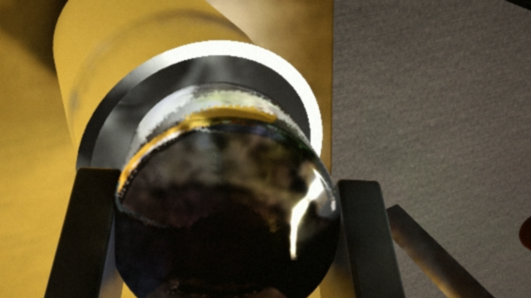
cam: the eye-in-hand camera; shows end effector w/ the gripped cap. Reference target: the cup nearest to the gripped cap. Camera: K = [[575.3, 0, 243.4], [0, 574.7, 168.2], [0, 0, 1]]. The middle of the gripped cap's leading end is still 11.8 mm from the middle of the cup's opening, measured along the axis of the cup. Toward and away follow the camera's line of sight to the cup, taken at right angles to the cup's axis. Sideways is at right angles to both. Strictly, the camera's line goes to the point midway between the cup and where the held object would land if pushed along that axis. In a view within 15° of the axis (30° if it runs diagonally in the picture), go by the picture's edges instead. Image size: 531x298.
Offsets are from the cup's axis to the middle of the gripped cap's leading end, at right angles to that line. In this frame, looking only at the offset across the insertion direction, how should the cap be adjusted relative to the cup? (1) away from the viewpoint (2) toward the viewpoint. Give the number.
1
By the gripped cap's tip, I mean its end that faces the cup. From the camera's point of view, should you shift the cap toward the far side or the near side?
The far side
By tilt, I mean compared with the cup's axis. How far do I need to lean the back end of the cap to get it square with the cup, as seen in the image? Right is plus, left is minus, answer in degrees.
8°
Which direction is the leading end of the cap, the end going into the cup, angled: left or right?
right
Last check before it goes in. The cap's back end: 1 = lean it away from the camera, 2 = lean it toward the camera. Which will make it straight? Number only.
1
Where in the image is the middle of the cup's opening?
(206, 162)
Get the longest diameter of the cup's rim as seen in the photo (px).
229
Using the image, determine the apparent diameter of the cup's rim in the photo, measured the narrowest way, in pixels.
187
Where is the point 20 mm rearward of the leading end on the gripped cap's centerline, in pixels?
(224, 211)
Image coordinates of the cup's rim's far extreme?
(250, 232)
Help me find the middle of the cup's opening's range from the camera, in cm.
13.1 cm
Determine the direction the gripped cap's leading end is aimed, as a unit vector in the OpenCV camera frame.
[-0.09, -0.35, 0.93]
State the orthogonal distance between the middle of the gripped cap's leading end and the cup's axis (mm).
5.1
